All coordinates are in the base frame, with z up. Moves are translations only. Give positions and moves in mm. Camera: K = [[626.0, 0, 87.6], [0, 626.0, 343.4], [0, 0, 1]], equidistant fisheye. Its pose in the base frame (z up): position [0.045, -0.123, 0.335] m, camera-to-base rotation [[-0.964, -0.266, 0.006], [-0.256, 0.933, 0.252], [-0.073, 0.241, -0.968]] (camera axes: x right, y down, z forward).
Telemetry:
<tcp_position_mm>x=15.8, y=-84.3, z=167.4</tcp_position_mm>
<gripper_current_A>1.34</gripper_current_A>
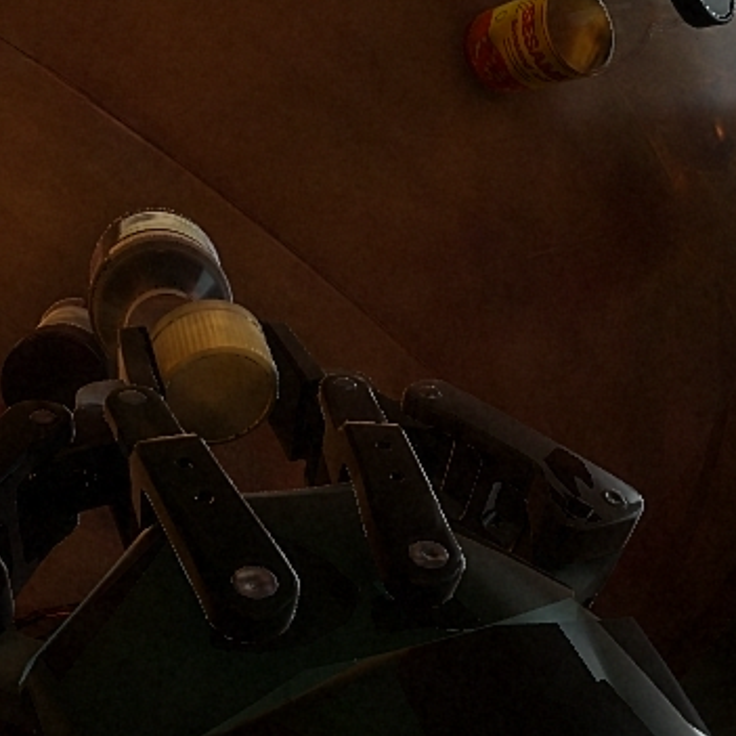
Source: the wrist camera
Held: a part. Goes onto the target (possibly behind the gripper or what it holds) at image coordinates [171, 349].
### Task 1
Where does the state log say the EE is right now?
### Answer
x=15.8, y=-84.3, z=167.4
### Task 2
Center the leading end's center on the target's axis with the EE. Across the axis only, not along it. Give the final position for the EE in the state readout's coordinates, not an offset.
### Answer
x=22.8, y=-79.8, z=167.4
